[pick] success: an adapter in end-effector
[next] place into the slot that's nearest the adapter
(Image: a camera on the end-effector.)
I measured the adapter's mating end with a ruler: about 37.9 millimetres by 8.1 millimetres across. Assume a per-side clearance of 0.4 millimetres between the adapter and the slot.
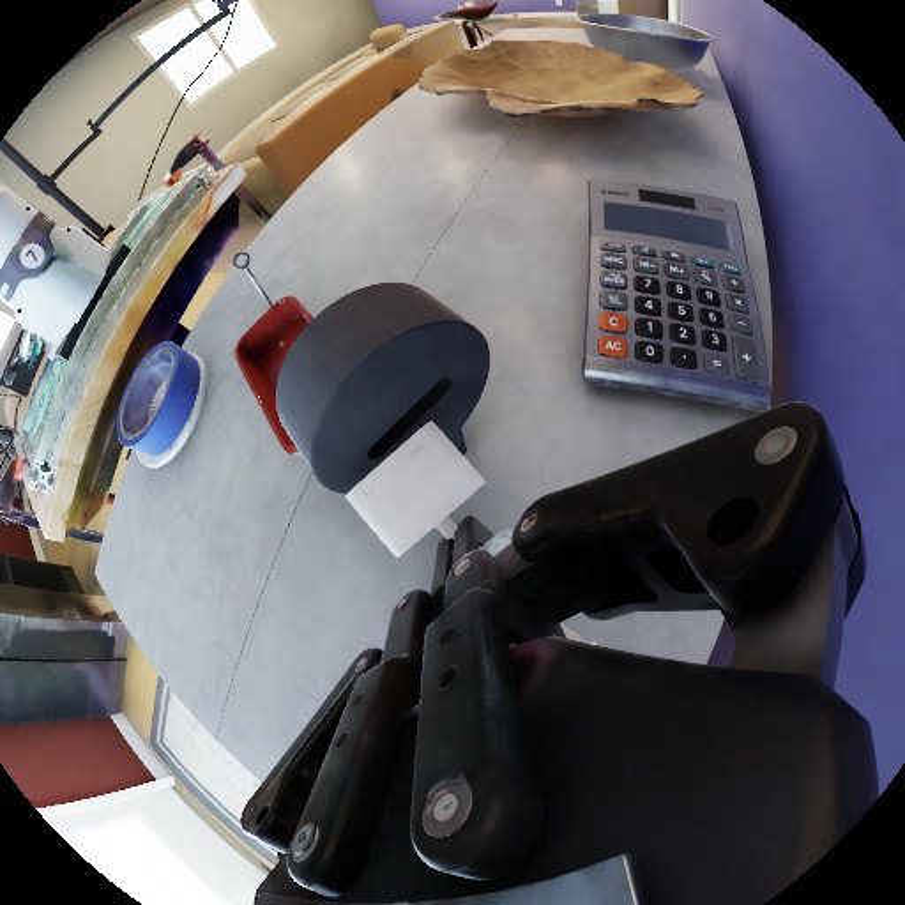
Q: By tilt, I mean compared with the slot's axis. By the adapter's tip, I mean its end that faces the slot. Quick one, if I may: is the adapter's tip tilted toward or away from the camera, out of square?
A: Toward
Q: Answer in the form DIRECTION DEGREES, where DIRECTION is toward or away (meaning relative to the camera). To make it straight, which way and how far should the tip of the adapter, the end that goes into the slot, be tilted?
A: away 19.1
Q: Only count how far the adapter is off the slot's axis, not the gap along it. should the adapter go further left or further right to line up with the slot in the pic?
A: further right
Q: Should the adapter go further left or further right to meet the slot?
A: right
